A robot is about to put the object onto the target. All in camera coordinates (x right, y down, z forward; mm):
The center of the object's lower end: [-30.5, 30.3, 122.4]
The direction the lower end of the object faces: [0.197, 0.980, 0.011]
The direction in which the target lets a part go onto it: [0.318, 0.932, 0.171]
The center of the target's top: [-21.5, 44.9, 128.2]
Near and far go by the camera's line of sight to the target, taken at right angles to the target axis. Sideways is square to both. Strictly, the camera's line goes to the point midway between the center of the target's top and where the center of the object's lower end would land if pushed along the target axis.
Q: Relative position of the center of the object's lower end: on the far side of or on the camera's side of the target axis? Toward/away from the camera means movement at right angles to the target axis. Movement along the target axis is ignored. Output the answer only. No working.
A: Camera's side
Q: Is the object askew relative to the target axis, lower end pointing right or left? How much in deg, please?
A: Left, 10°
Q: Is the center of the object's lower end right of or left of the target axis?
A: Left
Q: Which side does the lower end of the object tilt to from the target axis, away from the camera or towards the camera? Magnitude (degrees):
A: Towards, 7°
